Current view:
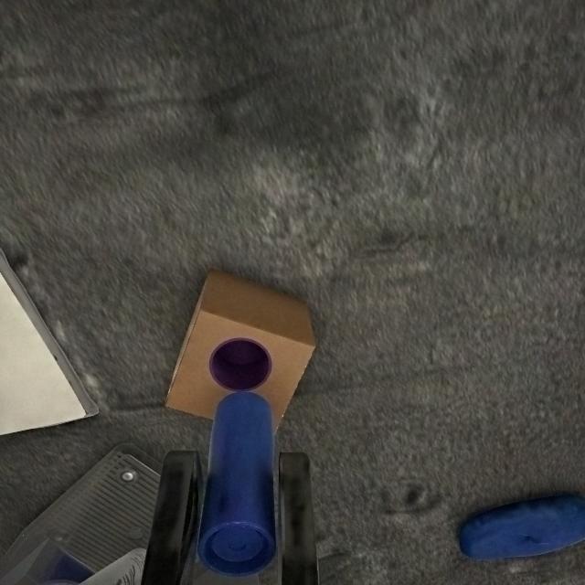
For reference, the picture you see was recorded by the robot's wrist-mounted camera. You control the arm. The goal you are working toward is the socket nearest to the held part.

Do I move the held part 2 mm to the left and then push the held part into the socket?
Yes. It's already straight, so go ahead.
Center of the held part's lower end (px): (243, 415)
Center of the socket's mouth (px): (240, 365)
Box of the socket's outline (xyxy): [211, 340, 269, 389]
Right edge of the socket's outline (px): (269, 366)
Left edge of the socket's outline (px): (211, 364)
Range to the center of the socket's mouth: 17.1 cm
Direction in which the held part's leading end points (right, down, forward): [-0.06, -0.39, 0.92]
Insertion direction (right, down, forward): [-0.07, -0.39, 0.92]
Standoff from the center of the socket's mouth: 28 mm
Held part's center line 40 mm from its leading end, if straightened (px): (238, 532)
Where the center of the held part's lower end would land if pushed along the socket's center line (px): (245, 364)
